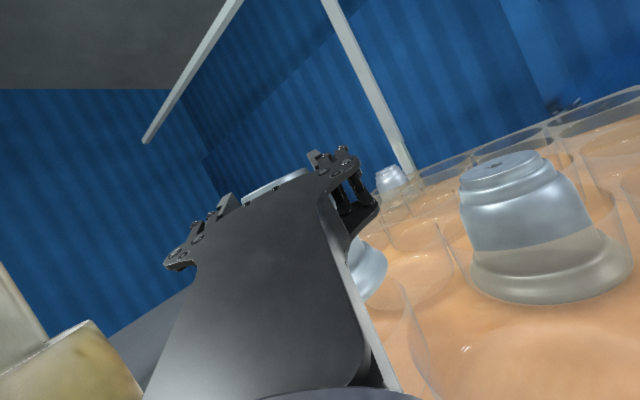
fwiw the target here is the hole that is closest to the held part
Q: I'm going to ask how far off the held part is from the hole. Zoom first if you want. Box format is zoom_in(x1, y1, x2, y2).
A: zoom_in(120, 60, 460, 400)
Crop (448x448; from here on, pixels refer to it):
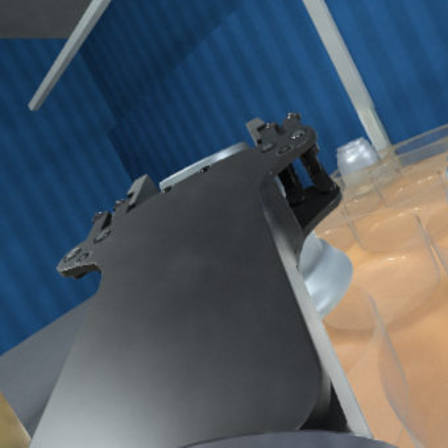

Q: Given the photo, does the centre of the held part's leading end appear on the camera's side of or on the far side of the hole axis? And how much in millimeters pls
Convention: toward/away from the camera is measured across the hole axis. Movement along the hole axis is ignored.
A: far side, 7.4 mm

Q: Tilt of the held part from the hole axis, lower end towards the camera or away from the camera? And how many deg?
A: 0°

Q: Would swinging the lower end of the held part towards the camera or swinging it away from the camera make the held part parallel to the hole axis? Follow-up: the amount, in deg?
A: 0°

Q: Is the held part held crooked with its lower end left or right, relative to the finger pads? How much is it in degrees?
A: 0°
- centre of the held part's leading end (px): (273, 299)
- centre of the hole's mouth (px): (282, 337)
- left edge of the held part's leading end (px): (195, 344)
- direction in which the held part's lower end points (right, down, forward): [0.45, 0.89, 0.09]
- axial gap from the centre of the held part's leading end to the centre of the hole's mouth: 16.7 mm
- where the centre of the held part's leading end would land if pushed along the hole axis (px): (287, 326)
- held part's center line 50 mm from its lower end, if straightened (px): (230, 217)
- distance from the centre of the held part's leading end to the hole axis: 8.9 mm
